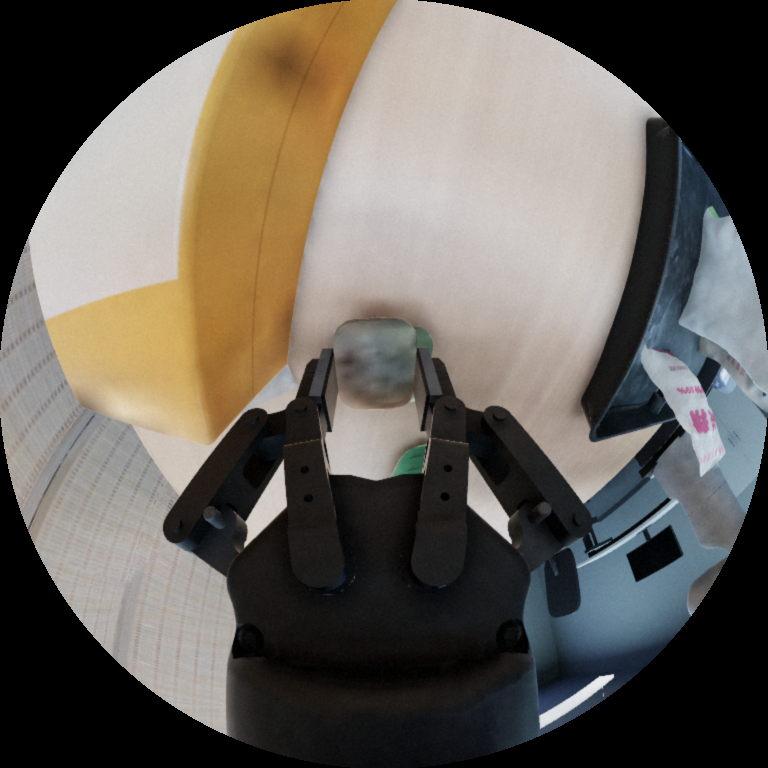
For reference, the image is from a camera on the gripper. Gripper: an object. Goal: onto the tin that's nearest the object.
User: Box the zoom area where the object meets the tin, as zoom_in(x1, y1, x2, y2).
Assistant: zoom_in(270, 230, 480, 440)
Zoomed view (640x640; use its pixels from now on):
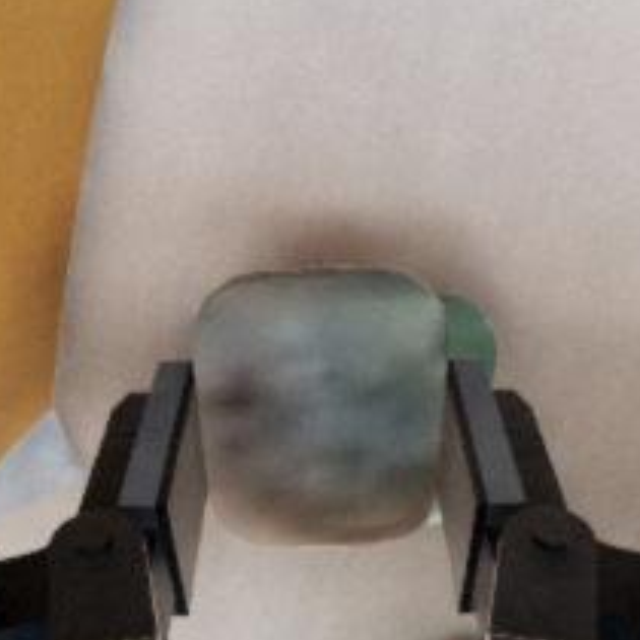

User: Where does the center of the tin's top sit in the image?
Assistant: (393, 426)

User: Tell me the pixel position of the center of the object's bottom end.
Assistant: (320, 414)

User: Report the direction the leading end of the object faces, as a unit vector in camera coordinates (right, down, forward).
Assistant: [-0.03, -0.61, 0.79]

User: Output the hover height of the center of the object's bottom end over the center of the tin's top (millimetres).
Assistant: 20.6 mm

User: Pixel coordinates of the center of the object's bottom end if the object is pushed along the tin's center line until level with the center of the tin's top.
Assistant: (318, 352)

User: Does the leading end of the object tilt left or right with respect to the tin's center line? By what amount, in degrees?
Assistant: Right, 1°

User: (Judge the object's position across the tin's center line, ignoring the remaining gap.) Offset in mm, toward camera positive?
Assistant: 18.5 mm

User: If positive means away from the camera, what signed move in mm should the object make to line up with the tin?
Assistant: +18.5 mm

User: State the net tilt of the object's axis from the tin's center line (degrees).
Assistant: 1°
